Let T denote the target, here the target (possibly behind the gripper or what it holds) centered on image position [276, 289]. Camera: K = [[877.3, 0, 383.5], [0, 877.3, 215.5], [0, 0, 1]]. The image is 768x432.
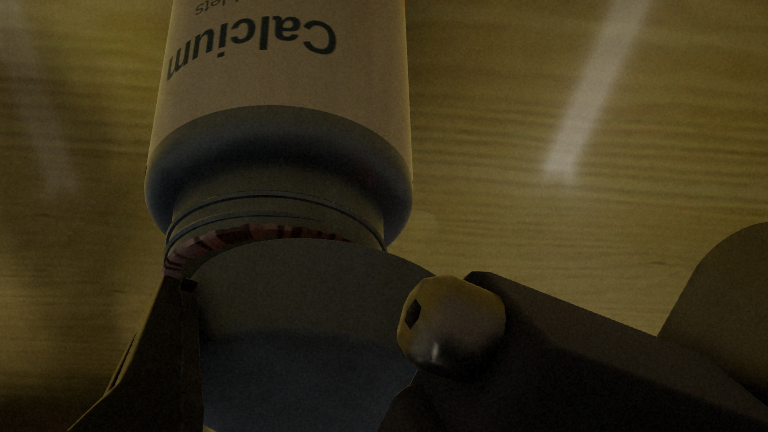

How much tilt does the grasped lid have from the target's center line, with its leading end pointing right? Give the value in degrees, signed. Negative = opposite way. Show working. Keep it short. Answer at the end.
Leading end at (329,321)
10 mm back along its center line: (321,372)
If it were straight, that would be at (328,374)
The difference has a component of 7.1 px left
At about 5.91 px/mm, that's 7.1 / 5.91 = 1.2 mm
Its back end leans asin(1.2 / 10) = 7° that way, so its leading end points right
Answer: 7
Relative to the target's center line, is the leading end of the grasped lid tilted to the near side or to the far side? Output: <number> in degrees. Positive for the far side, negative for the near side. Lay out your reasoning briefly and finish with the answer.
Leading end at (329,321)
10 mm back along its center line: (321,372)
If it were straight, that would be at (328,374)
The difference has a component of 1.2 px to the near side
At about 2.4 px/mm, that's 1.2 / 2.4 = 0.5 mm
Its back end leans asin(0.5 / 10) = 3° that way, so its leading end points to the far side
Answer: 3
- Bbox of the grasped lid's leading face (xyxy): [186, 236, 473, 387]
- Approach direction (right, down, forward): [-0.02, -0.83, 0.55]
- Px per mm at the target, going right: 5.6
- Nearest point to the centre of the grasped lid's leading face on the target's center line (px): (274,319)
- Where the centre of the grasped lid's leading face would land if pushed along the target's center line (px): (329,291)
